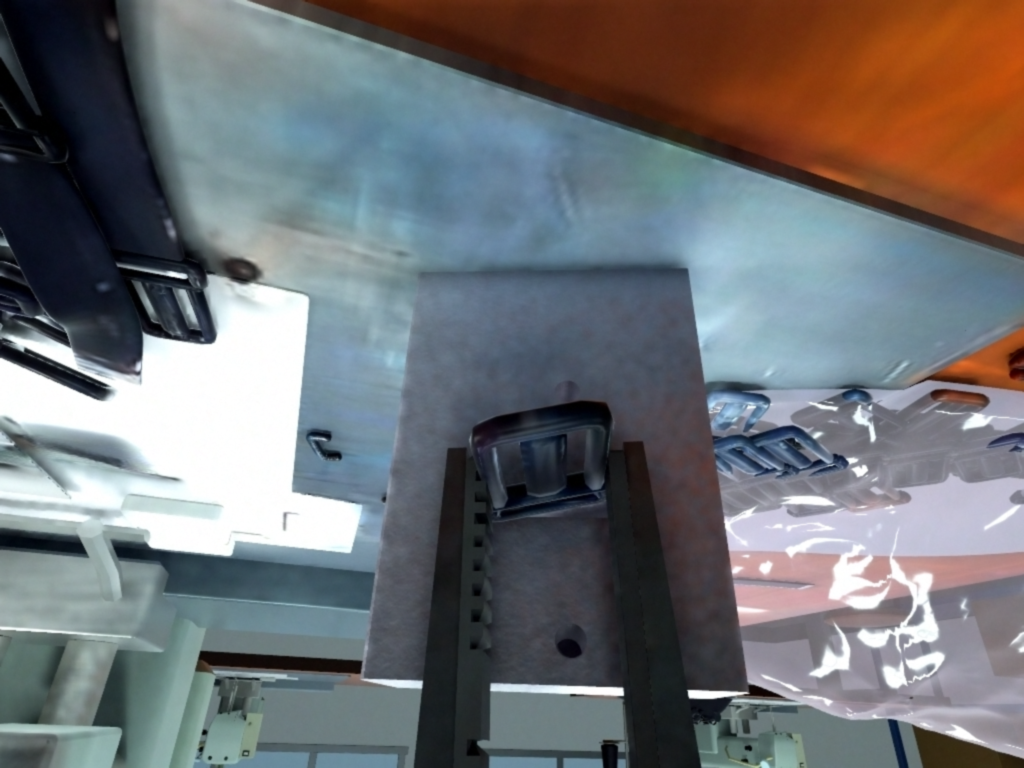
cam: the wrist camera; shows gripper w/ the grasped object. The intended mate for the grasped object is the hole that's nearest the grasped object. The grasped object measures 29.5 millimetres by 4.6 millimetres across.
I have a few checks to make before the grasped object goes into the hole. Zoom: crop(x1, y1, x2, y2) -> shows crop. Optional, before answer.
crop(390, 350, 720, 680)
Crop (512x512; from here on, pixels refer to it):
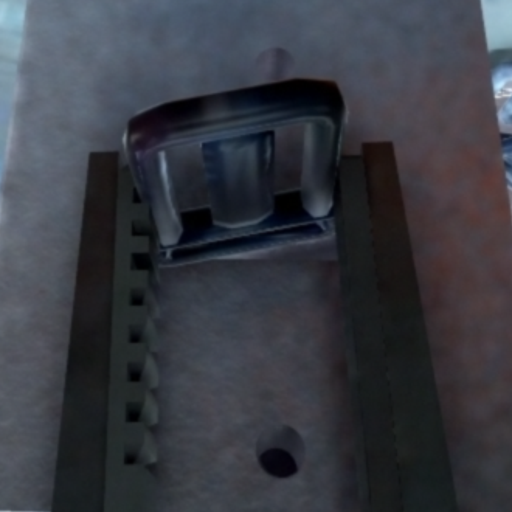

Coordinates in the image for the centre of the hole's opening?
(277, 237)

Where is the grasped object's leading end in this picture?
(244, 242)

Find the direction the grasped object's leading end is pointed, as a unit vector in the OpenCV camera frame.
[0.08, 0.50, 0.86]

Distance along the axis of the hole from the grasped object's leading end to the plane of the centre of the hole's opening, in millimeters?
3.5 mm

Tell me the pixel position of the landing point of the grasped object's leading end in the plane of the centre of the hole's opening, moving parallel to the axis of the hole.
(244, 249)

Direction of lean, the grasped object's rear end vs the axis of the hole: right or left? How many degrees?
1 degree left

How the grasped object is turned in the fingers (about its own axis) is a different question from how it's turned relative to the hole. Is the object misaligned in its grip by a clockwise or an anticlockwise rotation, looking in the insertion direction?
Anticlockwise

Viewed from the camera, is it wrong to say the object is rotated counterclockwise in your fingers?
No

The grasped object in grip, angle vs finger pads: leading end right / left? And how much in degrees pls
0 degrees

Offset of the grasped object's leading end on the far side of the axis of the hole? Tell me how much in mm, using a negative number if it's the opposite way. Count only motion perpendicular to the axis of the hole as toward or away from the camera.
-2.0

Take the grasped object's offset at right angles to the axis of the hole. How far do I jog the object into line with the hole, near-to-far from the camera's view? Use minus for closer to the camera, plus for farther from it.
+2.0 mm

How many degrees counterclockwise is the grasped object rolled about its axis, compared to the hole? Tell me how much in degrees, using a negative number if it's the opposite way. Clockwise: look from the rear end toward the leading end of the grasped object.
12

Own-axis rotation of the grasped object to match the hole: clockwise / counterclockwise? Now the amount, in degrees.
12 degrees clockwise

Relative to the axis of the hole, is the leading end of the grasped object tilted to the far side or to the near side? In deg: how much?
1 degree to the near side

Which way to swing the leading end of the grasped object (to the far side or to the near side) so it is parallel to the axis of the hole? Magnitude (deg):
1 degree to the far side

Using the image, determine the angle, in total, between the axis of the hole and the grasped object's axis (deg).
1
